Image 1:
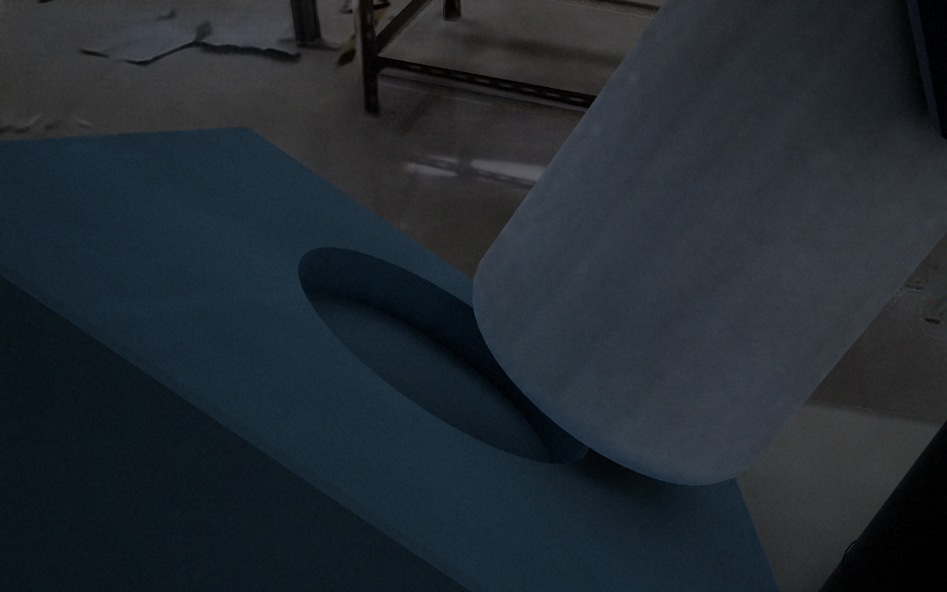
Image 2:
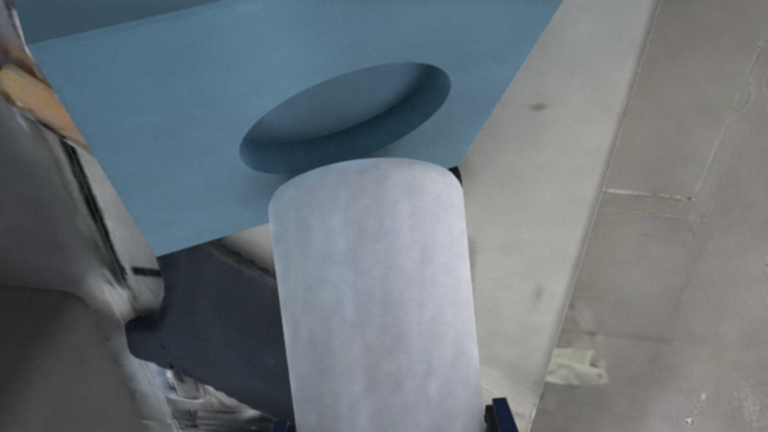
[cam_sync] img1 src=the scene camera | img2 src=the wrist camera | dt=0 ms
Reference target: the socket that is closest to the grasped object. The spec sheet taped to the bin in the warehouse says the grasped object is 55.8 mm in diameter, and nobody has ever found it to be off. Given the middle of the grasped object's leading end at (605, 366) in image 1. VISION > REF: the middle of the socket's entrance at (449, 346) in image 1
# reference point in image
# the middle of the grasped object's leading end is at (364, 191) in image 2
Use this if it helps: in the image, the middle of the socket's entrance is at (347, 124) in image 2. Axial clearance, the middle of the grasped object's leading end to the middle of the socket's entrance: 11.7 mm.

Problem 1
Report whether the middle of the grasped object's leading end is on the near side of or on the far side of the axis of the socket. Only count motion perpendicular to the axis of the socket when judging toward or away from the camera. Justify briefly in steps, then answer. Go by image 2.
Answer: Image 2: leading end at (364, 191), socket at (347, 124)
Image 1: leading end at (605, 366), socket at (449, 346)
Let g be the gap along the axis, d the offset away from image 2's camera, and s the offset to the right in image 2
s ≈ -2.0 mm
In image 2 it looks 19.8 mm out along the axis: 0.93 g + 0.37 d = 19.8
In image 1 it looks 23.9 mm across the axis (right is positive): 0.97 d - 0.25 s = 23.9
Solving: g = 11.7 mm, d = 24.1 mm
So: far side

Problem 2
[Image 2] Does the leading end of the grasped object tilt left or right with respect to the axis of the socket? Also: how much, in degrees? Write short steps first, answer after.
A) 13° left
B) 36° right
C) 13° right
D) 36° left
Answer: Leading end at (364, 191)
50 mm back along its center line: (384, 364)
If it were straight, that would be at (426, 355)
The difference has a component of 42.1 px left
At about 3.7 px/mm, that's 42.1 / 3.7 = 11.4 mm
Its tail end leans asin(11.4 / 50) = 13° that way, so its leading end points right
So: C

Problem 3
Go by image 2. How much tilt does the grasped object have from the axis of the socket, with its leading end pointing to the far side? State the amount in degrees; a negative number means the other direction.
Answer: 5
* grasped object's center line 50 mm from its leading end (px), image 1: (794, 121)
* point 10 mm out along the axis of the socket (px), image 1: (481, 299)
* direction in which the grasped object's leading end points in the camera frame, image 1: [-0.47, 0.74, 0.48]
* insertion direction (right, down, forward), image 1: [-0.55, 0.80, 0.25]
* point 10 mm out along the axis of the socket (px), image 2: (360, 157)
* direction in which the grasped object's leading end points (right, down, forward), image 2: [-0.11, -0.94, 0.32]
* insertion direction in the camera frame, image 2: [-0.34, -0.91, 0.24]
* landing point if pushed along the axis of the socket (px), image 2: (351, 155)
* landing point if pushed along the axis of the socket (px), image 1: (566, 417)
